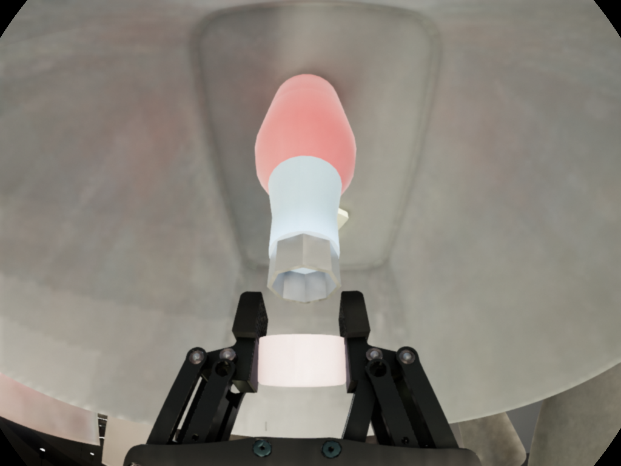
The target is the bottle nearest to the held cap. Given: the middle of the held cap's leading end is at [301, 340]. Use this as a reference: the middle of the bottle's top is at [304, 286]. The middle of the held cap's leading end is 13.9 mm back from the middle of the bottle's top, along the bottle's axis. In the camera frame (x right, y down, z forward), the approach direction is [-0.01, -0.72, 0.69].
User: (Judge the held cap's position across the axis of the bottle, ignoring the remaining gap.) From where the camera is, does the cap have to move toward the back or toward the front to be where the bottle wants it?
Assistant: front
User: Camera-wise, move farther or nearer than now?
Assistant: Nearer
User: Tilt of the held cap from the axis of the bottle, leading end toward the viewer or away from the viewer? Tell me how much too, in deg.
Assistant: toward, 12°
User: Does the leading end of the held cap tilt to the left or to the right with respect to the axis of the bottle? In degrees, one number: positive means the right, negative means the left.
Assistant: -1
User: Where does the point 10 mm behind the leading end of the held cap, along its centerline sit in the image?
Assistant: [302, 368]
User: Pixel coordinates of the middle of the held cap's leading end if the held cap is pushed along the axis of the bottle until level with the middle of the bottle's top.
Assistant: [302, 306]
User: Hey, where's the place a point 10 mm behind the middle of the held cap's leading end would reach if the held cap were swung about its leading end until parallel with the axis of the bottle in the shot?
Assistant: [301, 367]
